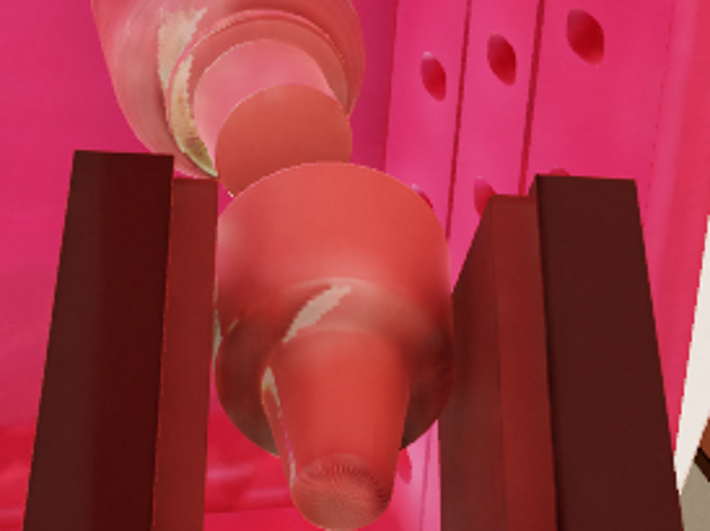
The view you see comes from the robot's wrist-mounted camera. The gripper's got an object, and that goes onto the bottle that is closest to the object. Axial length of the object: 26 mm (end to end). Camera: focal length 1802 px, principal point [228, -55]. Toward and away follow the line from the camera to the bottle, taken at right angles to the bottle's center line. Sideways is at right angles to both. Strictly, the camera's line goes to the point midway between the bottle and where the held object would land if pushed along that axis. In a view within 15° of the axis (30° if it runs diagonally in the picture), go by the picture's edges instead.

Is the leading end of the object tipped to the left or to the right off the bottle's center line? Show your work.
Leading end at [326, 259]
20 mm back along its center line: [338, 438]
If it were straight, that would be at [396, 402]
The difference has a component of 69.1 px to the left
At about 14.8 px/mm, that's 69.1 / 14.8 = 4.7 mm
Its rear end leans asin(4.7 / 20) = 14° that way, so its leading end points to the right
Answer: Right
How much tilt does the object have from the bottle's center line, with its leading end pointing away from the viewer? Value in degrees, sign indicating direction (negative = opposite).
-3
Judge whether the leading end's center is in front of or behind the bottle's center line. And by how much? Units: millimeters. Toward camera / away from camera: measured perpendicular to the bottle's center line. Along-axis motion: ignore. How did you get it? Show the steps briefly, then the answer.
Leading end at [326, 259], bottle at [284, 149]
Gap along the axis ≈ 24.0 mm
Pushed straight on, it lands at [263, 132]
Its miss has a component of 25.0 px toward the viewer
Scale that way ≈ 9.84 px/mm
Offset = 25.0 / 9.84 = 2.5 mm
Answer: 2.5 mm in front
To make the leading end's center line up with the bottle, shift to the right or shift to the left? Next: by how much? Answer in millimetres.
0.9 mm right
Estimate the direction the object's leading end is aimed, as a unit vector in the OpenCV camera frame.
[0.01, -0.45, 0.89]
